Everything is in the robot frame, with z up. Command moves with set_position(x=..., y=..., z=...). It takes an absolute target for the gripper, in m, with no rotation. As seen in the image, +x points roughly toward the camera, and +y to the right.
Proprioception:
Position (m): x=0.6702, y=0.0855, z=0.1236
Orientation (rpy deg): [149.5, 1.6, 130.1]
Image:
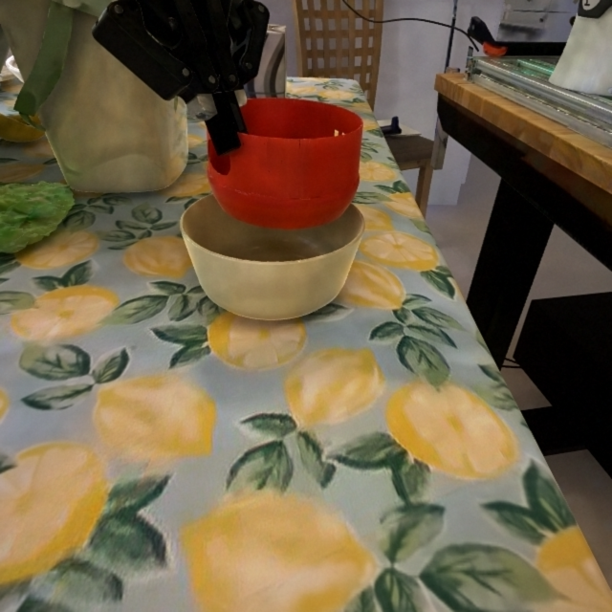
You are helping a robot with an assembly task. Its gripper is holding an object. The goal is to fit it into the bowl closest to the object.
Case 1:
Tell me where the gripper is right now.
x=0.6702, y=0.0855, z=0.1236
